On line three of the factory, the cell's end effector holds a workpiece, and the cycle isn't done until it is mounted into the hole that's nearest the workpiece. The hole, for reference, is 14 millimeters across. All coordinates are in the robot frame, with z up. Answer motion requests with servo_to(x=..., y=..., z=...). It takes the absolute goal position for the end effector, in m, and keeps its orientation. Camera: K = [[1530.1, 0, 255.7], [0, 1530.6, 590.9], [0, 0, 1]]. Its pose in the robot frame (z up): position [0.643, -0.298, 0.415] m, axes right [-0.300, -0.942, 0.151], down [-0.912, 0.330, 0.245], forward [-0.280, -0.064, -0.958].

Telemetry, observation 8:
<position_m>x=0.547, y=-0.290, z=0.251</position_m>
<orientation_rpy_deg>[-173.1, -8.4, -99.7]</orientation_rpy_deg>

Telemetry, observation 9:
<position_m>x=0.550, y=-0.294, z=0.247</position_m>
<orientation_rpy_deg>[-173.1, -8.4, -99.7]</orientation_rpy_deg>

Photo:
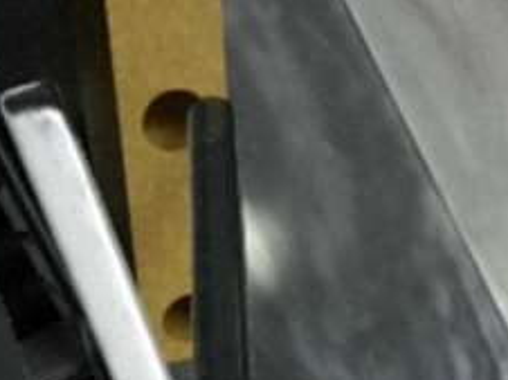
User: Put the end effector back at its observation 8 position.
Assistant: servo_to(x=0.547, y=-0.290, z=0.251)
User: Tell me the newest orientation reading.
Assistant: [-173.1, -8.4, -99.7]
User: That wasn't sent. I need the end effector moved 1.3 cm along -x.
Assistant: servo_to(x=0.537, y=-0.294, z=0.247)
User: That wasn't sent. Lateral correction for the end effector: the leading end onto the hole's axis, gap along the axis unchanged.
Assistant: servo_to(x=0.550, y=-0.287, z=0.247)
